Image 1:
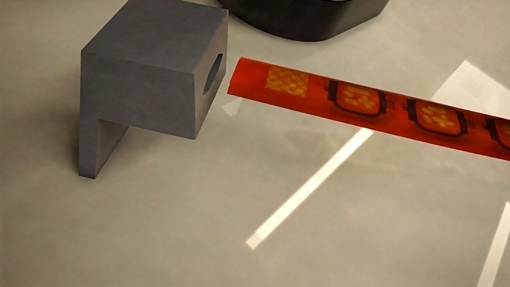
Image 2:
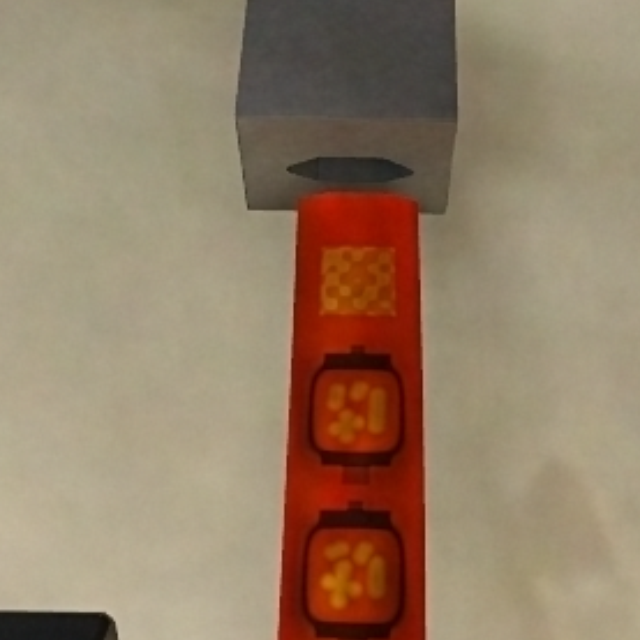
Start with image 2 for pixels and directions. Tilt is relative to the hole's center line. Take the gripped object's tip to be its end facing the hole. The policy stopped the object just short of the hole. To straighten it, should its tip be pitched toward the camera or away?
Its tip should be pitched away from the camera.
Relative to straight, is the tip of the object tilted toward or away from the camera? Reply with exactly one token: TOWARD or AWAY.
TOWARD
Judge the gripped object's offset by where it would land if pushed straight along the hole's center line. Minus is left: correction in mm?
-2 mm
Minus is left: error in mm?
2 mm
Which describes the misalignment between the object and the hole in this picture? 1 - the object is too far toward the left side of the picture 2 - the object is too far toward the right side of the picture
2
